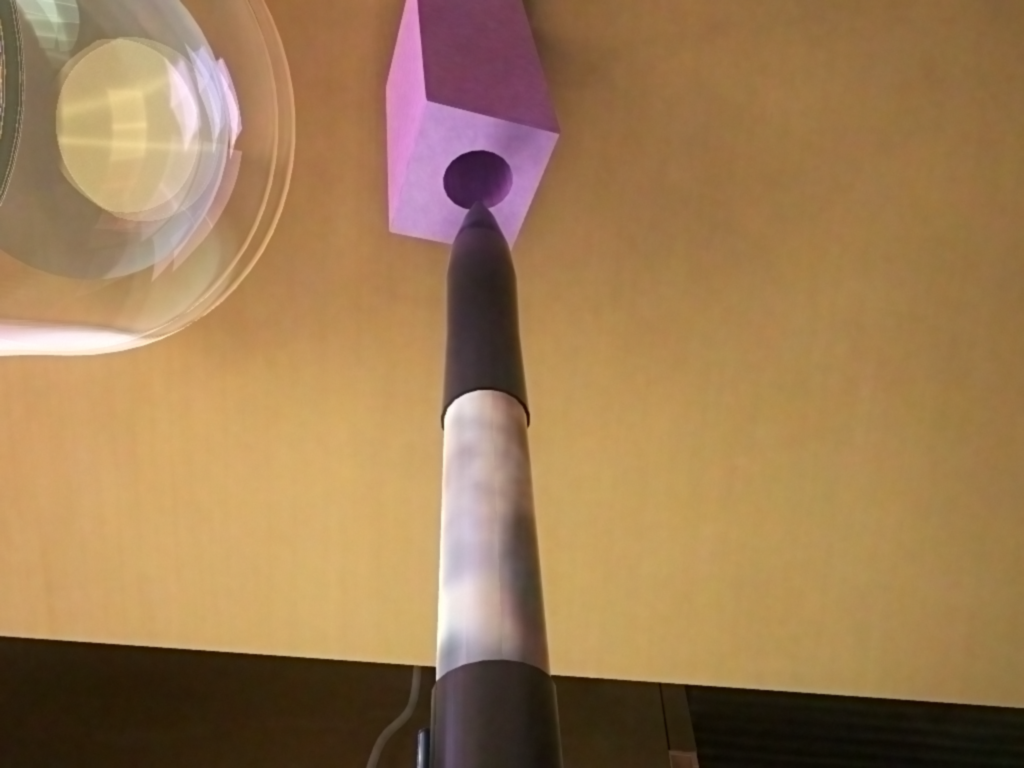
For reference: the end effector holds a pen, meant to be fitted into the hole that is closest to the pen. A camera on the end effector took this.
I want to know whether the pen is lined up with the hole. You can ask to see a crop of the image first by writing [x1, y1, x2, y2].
[290, 50, 600, 360]
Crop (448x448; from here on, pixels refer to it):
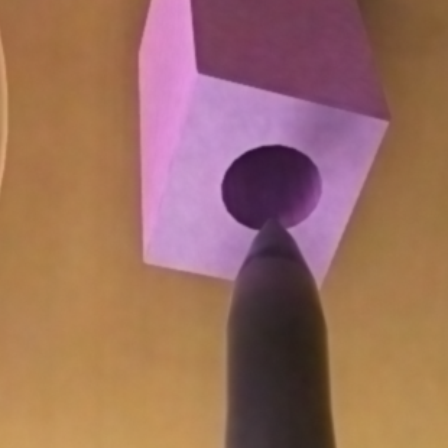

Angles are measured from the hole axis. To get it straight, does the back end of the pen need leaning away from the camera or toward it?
Away from the camera

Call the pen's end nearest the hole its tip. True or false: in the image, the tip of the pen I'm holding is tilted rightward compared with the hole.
True

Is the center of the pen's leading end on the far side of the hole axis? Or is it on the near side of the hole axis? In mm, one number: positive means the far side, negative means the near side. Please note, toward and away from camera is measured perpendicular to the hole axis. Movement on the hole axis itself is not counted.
0.1

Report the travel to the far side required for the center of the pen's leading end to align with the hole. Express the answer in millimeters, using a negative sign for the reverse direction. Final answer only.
-0.1
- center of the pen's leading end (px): (272, 223)
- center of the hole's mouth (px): (271, 189)
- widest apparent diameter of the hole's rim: 101 px
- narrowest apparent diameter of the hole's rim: 86 px
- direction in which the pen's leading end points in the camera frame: [-0.05, -0.64, 0.76]
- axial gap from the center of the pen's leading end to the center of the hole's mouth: 6.2 mm
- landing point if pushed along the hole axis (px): (268, 190)
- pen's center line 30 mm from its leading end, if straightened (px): (301, 416)
